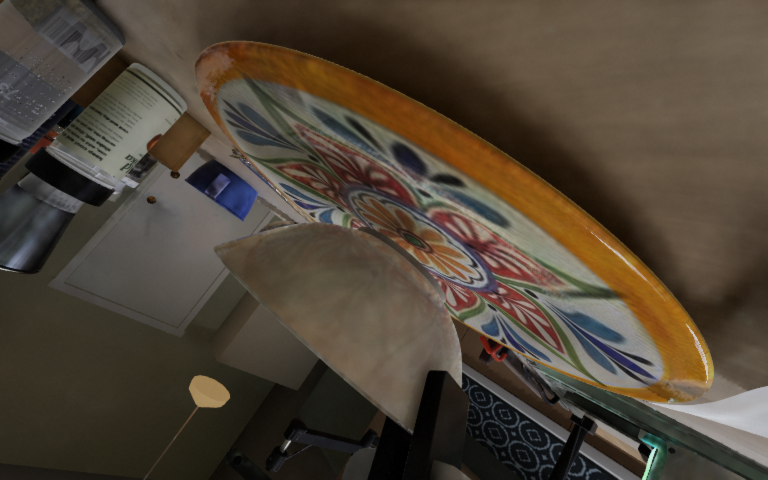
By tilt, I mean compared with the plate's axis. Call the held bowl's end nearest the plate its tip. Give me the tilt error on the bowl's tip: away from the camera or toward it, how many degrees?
Away from the camera, 5°

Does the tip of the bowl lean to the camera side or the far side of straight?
It leans to the far side, by 5°.

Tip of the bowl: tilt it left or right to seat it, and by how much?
Left by 6°

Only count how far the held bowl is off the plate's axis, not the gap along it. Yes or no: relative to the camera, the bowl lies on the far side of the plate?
No

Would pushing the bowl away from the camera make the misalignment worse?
No

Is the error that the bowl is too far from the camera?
No
